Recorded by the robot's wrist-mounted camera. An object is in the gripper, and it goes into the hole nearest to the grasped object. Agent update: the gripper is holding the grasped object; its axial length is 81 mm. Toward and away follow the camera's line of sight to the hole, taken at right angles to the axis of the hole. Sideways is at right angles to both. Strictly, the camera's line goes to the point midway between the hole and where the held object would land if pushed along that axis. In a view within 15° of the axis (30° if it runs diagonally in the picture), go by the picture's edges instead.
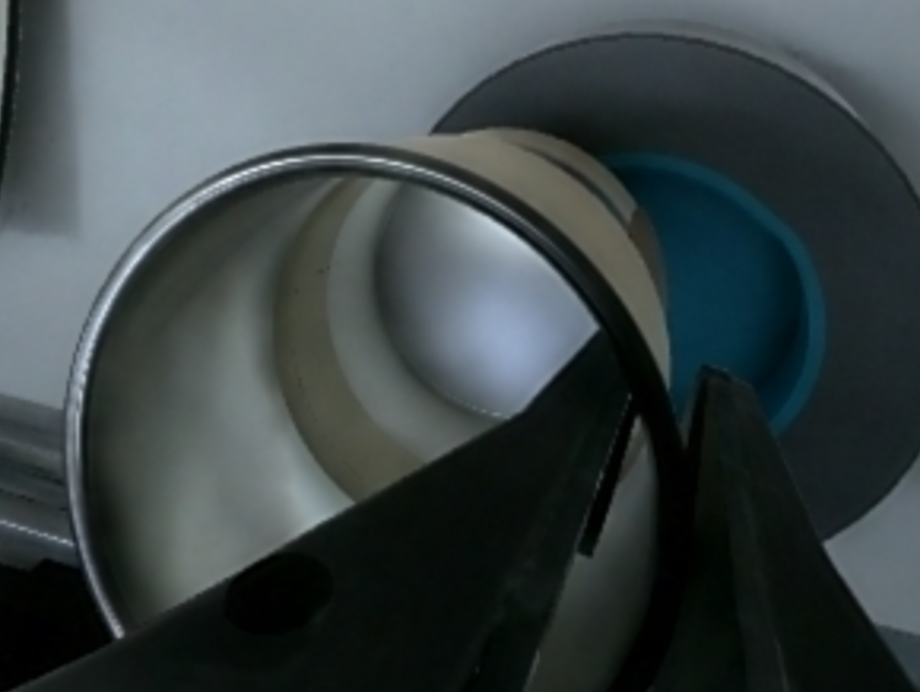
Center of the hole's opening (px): (641, 314)
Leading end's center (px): (511, 275)
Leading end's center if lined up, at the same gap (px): (639, 326)
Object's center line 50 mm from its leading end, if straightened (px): (424, 412)
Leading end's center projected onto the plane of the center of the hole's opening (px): (517, 265)
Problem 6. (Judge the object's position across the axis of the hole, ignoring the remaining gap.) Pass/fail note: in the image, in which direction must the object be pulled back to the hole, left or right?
Right
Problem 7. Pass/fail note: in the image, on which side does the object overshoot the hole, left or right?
Left
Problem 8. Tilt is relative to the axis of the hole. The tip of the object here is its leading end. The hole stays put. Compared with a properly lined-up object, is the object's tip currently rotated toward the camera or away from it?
The tip is rotated 8° away from the camera.
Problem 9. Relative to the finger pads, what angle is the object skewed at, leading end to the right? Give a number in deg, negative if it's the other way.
-3
